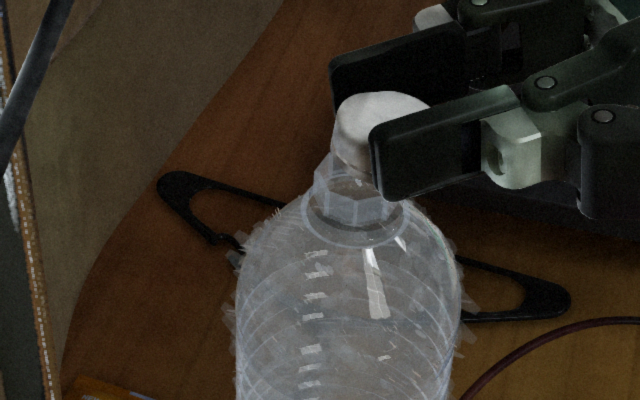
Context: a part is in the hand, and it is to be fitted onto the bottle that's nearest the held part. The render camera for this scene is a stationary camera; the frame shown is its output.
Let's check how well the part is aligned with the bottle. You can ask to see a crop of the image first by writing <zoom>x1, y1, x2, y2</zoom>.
<zoom>270, 60, 490, 280</zoom>
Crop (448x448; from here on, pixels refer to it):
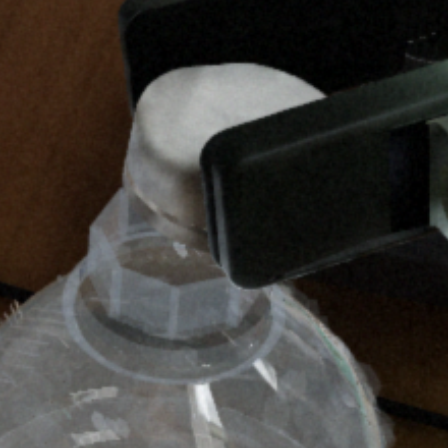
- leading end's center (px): (230, 192)
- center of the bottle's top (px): (179, 234)
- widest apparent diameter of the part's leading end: 218 px
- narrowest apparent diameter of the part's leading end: 126 px
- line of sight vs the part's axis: 55°
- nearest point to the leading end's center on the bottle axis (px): (180, 218)
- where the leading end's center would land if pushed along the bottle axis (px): (229, 207)
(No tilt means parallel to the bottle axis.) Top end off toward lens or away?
away
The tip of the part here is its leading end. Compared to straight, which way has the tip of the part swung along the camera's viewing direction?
Toward the camera
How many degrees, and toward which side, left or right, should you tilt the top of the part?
4 degrees, left
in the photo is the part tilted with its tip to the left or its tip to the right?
left
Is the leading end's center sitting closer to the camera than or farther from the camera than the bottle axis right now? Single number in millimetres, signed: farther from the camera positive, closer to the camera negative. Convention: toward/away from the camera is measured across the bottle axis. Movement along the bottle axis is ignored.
6.1
